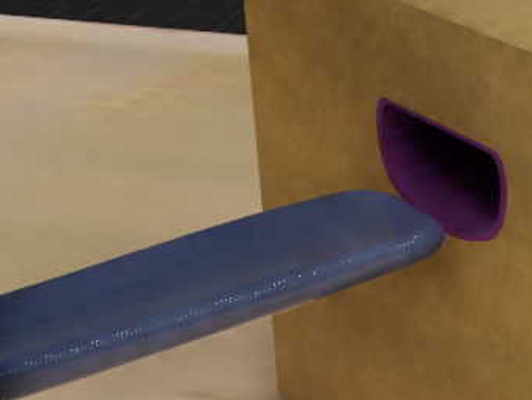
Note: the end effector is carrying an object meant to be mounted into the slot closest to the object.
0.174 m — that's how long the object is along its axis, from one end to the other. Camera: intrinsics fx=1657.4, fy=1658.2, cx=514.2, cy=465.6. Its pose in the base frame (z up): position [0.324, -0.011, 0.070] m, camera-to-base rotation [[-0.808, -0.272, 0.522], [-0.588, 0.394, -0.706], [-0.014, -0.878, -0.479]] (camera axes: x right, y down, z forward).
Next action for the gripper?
Tilt the object's rear end 4.8° toward the top of the picture and 2.8° nearer to the camera, pivoting on its leading end. Shift the object 3.7 mm toward the top of the picture. Then push it straight in.

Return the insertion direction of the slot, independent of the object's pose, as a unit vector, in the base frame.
[-0.36, -0.93, 0.00]

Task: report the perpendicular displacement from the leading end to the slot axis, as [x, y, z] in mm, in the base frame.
[-0.3, 0.1, 4.1]

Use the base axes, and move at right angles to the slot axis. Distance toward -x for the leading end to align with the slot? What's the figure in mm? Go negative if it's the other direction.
0.3

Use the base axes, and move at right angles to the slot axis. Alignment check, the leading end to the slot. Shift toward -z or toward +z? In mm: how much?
4.1 mm +z
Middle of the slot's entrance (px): (438, 177)
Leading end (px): (425, 217)
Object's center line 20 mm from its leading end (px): (253, 274)
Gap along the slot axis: 1.6 mm
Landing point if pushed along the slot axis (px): (438, 214)
